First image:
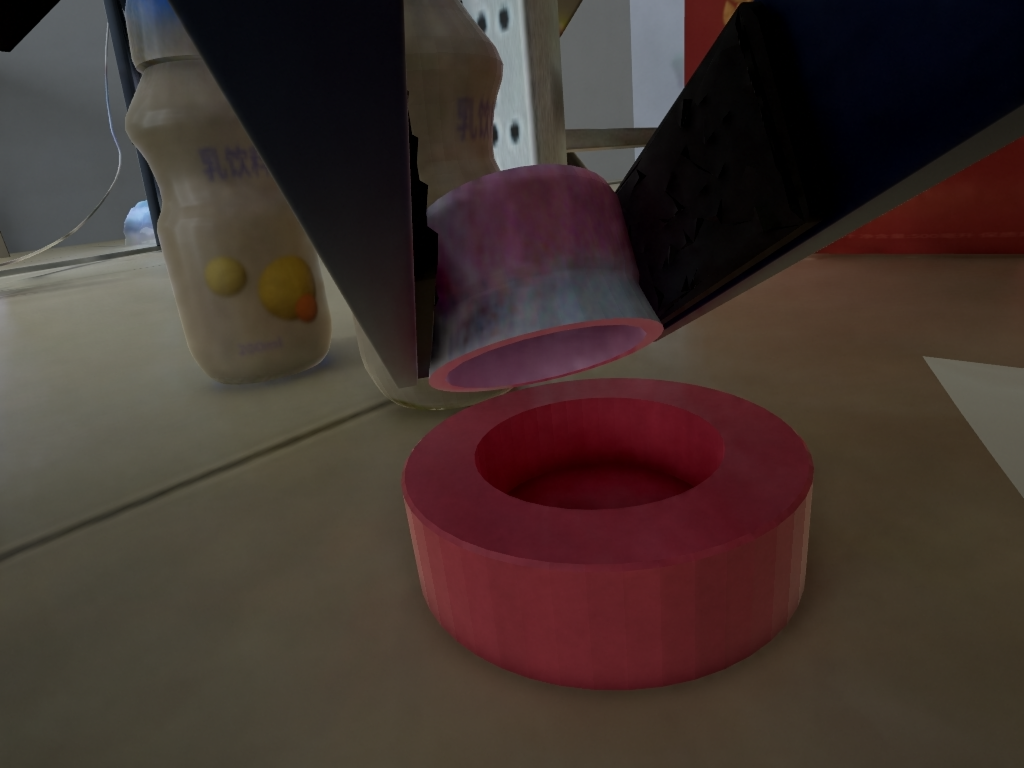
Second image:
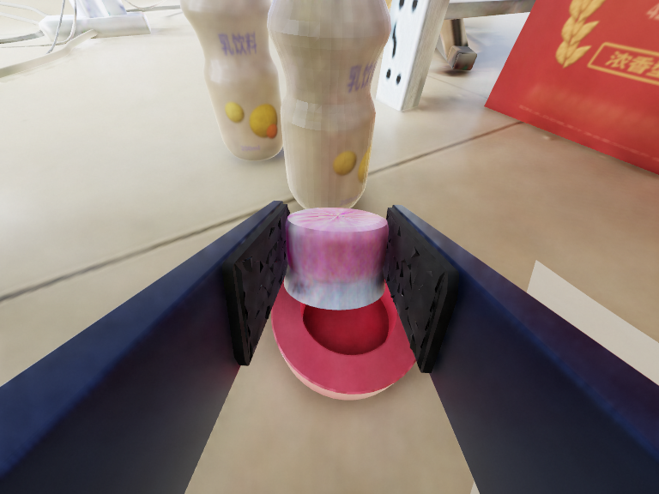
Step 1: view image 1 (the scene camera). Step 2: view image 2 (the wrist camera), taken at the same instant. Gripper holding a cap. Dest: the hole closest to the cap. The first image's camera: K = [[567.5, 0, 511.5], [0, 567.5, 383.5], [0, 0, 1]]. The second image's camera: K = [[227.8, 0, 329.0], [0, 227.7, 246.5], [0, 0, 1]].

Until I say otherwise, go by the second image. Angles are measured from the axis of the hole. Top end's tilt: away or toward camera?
away

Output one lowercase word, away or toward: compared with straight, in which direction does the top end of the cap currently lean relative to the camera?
away

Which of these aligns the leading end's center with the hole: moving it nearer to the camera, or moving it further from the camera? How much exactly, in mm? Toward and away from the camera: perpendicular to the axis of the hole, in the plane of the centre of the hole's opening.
1.7 mm nearer

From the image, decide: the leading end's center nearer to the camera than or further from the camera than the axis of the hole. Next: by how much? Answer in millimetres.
1.7 mm further
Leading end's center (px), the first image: [545, 360]
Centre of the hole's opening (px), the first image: [595, 442]
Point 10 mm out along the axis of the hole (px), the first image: [591, 388]
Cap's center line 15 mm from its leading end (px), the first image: [525, 275]
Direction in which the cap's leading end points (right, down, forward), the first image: [0.21, 0.96, -0.18]
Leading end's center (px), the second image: [334, 279]
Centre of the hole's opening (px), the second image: [348, 303]
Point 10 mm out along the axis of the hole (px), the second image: [350, 292]
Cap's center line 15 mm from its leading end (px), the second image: [336, 243]
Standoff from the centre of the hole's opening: 15.4 mm
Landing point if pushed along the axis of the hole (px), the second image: [333, 297]
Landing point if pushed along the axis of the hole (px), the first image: [553, 444]

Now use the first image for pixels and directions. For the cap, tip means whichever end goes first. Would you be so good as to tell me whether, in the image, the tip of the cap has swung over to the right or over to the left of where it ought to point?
It has swung 9° over to the right.
